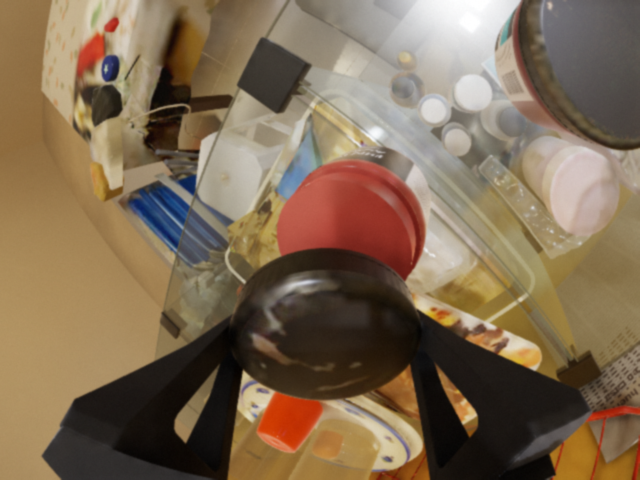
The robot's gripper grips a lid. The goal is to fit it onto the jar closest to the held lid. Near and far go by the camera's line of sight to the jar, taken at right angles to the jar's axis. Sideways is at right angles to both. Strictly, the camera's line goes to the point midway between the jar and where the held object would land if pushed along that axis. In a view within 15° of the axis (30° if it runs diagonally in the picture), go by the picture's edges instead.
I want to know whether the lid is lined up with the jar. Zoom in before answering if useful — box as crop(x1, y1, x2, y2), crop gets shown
crop(100, 90, 490, 480)
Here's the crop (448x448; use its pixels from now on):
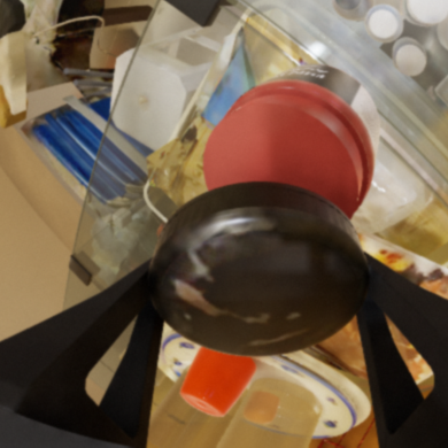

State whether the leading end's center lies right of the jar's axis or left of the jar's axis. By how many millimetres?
11.6 mm right

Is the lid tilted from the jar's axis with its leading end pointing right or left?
Left

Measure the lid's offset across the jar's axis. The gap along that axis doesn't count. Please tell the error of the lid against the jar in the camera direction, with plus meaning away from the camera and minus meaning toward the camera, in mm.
+14.9 mm

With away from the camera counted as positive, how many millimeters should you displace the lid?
-14.9 mm

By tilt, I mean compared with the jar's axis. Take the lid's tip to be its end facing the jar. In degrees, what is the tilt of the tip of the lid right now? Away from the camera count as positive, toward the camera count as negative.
+10°

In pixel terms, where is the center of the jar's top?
(274, 184)

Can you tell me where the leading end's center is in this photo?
(258, 271)

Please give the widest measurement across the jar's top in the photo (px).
166

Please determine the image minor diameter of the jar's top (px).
137

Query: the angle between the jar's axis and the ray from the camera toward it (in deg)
35

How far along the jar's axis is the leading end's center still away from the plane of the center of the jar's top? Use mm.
26.2 mm

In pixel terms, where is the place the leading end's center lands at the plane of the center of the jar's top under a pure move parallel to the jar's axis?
(284, 227)

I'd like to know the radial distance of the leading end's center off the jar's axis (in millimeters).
18.9

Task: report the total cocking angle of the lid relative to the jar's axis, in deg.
24
